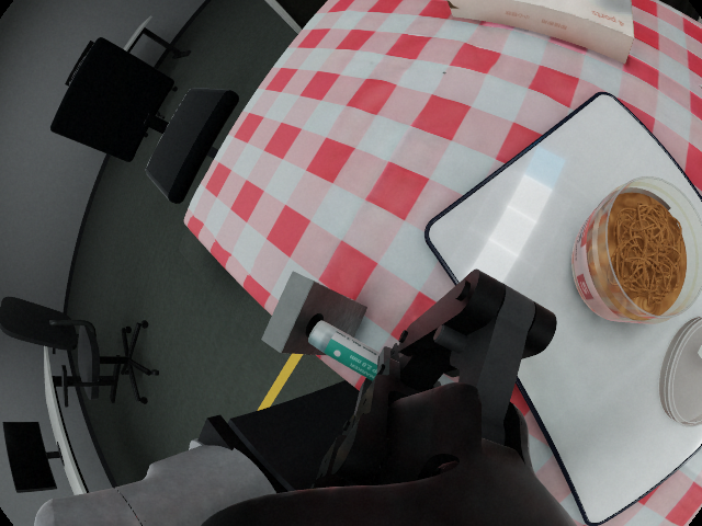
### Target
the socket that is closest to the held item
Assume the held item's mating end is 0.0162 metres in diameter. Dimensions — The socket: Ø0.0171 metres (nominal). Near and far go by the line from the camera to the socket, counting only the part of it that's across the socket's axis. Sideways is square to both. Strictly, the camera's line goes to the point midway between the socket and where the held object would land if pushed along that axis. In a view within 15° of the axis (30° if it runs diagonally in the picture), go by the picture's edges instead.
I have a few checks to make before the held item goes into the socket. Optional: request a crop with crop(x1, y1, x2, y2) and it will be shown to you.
crop(250, 280, 370, 400)
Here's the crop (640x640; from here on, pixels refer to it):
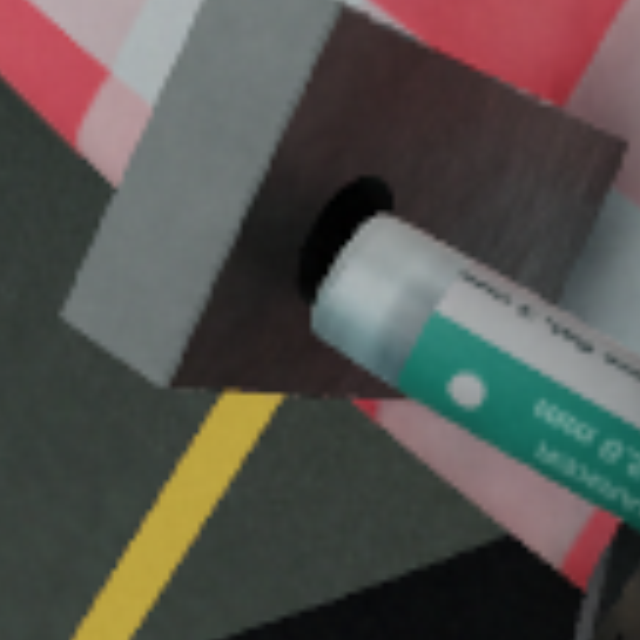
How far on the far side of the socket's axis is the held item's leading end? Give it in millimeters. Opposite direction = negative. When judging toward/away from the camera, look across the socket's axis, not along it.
-8
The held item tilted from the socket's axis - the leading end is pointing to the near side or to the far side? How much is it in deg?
18° to the near side
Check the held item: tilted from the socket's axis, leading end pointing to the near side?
Yes
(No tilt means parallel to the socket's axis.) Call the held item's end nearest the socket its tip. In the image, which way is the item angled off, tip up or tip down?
Tip up
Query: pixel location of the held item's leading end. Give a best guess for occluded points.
(343, 269)
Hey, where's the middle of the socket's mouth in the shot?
(346, 243)
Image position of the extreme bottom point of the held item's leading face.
(307, 328)
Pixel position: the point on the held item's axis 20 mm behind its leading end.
(501, 363)
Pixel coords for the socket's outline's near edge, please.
(313, 223)
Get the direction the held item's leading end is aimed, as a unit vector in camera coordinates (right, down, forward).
[-0.86, -0.46, 0.21]
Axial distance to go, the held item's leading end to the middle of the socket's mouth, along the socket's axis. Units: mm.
6 mm
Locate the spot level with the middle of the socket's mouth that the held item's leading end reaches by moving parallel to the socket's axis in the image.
(305, 247)
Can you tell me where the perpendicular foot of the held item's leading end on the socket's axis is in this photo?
(384, 263)
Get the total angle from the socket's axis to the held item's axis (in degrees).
18
